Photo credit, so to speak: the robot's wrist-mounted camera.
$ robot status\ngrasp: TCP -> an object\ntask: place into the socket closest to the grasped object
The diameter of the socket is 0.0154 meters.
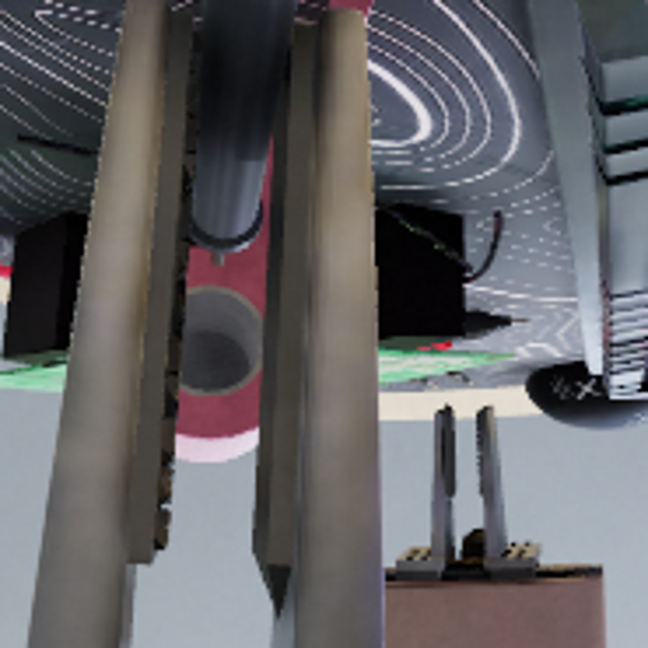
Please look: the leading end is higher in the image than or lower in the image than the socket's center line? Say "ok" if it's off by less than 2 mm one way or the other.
higher
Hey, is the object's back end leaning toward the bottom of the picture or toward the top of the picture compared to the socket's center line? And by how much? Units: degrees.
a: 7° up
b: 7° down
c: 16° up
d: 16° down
a
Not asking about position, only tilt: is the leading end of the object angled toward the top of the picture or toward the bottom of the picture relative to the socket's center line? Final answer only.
down
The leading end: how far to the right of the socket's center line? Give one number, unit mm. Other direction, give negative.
0.8
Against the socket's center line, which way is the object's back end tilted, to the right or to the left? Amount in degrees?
1° right
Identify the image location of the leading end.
(217, 265)
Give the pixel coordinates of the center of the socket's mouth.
(209, 340)
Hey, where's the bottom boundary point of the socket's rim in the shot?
(208, 391)
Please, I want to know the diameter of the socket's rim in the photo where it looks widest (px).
105
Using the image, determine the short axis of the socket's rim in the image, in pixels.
99
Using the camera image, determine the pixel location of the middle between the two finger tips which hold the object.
(240, 56)
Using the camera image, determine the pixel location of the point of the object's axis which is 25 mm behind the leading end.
(225, 196)
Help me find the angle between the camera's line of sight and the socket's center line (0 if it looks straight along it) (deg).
9
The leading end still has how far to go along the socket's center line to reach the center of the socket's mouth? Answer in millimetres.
Unclear from nearly end-on: probably 13 to 33 mm. A look from the side would settle it.
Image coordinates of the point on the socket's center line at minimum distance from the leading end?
(210, 322)
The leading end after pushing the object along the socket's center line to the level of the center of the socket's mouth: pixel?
(215, 288)
